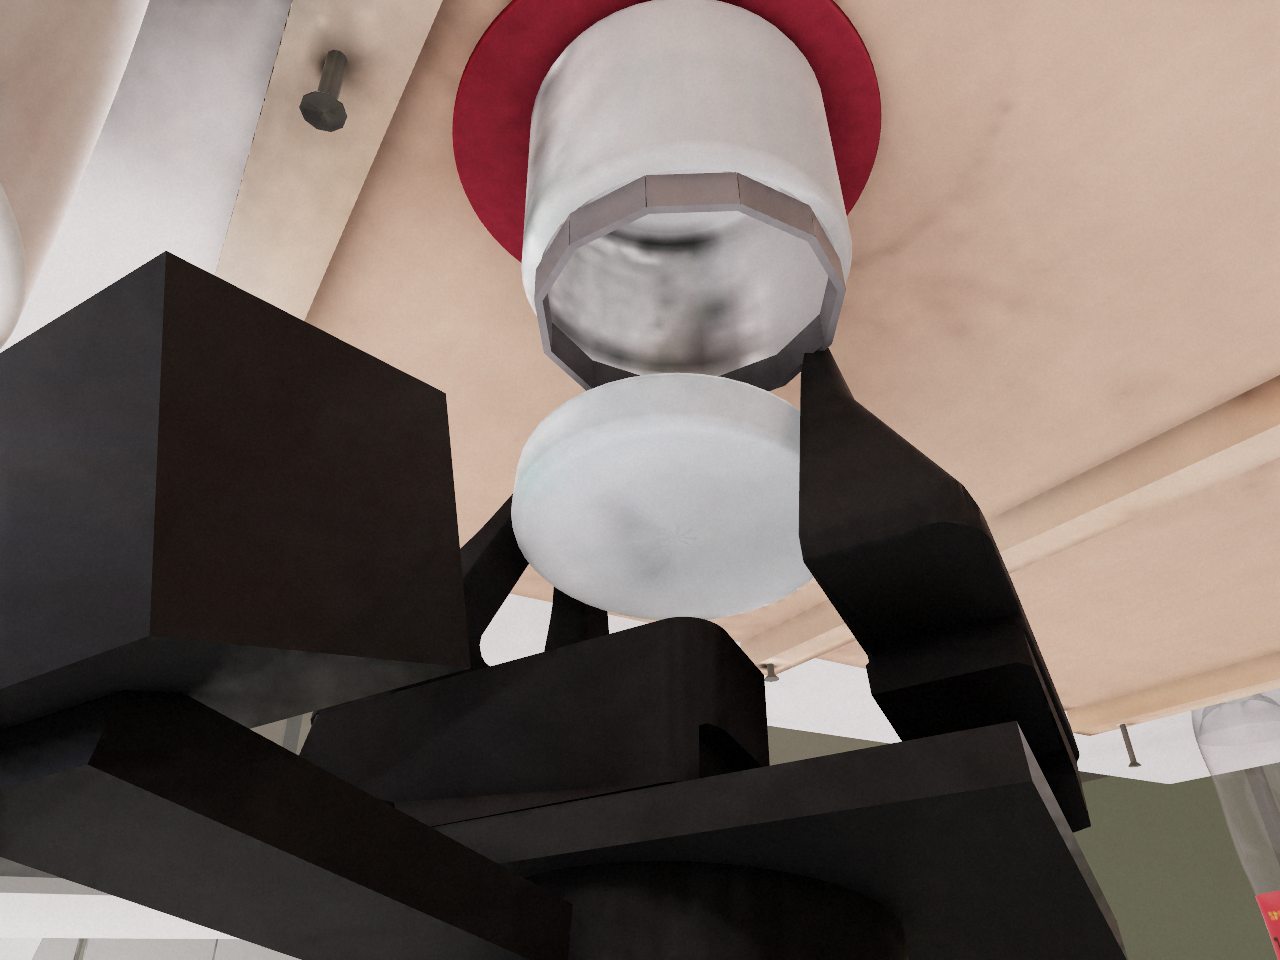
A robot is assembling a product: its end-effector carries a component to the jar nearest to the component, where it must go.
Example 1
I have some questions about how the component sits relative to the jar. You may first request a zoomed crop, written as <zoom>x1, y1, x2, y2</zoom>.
<zoom>330, 50, 1000, 720</zoom>
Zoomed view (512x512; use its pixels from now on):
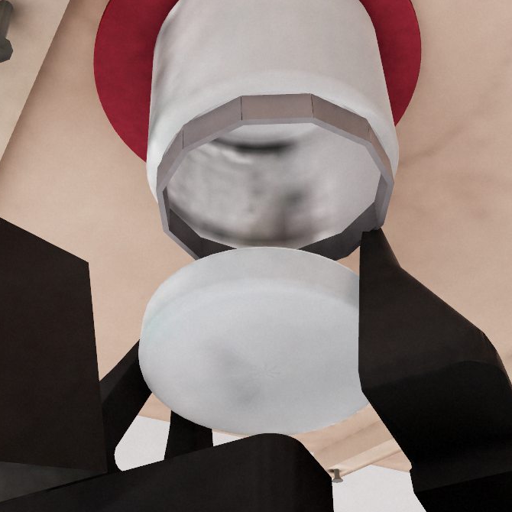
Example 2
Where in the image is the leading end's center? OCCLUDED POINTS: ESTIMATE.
(264,337)
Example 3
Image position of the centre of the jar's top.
(274,207)
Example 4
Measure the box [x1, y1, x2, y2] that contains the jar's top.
[155, 116, 392, 275]
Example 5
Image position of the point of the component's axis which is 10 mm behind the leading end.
(264,369)
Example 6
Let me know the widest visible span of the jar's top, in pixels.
237
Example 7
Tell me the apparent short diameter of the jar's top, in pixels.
157
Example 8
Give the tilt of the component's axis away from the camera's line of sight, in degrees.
50
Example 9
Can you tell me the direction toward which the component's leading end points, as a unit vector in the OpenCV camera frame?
[0.03, -0.76, 0.65]
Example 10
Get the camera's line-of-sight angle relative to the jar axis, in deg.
49
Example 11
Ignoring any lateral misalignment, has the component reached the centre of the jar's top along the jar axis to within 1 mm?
no
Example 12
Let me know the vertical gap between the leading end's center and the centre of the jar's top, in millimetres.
19.2
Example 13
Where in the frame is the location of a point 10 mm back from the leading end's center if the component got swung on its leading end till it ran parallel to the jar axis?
(266,373)
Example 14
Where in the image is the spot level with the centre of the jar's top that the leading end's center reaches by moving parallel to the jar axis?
(261,274)
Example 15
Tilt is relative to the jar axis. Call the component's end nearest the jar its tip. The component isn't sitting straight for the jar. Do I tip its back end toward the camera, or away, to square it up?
Away
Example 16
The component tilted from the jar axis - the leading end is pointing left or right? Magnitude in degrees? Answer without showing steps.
2° right
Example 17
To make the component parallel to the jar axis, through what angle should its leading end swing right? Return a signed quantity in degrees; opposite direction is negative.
-2
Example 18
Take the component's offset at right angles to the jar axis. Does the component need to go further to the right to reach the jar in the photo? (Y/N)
Y
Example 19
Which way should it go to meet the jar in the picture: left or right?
Right
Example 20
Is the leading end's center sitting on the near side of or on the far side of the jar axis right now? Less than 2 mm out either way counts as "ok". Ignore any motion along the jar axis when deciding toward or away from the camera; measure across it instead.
far side
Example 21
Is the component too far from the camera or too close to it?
Too far from the camera, by 26.0 mm.
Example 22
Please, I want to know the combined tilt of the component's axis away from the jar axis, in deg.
11
